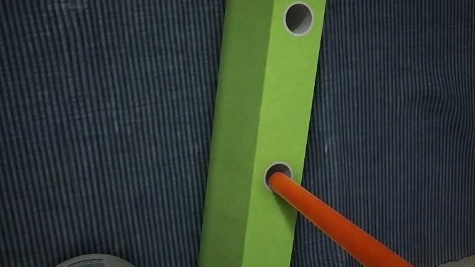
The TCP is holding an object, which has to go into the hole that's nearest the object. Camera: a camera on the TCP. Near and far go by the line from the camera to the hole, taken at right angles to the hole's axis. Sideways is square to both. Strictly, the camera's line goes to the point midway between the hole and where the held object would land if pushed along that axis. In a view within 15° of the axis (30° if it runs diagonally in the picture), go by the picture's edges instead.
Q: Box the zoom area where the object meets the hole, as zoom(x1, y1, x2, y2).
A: zoom(230, 130, 330, 230)
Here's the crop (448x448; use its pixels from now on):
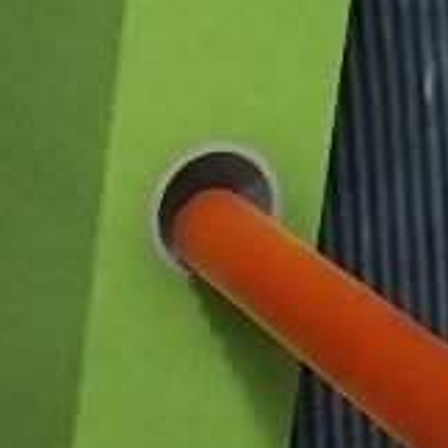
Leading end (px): (211, 228)
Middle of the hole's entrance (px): (215, 212)
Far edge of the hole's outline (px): (262, 241)
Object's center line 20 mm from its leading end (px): (290, 290)
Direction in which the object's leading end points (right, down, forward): [-0.28, -0.19, 0.94]
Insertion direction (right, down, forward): [-0.36, -0.18, 0.92]
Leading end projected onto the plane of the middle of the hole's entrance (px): (207, 225)
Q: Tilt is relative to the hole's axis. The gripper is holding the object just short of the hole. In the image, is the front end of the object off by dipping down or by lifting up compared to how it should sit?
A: up
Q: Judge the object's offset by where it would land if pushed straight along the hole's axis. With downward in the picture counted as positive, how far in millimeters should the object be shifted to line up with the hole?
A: -1.6 mm
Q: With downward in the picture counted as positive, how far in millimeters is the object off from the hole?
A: +1.6 mm
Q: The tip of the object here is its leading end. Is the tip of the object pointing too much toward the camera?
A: No
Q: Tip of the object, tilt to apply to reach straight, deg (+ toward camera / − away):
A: 4°
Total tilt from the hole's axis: 5°
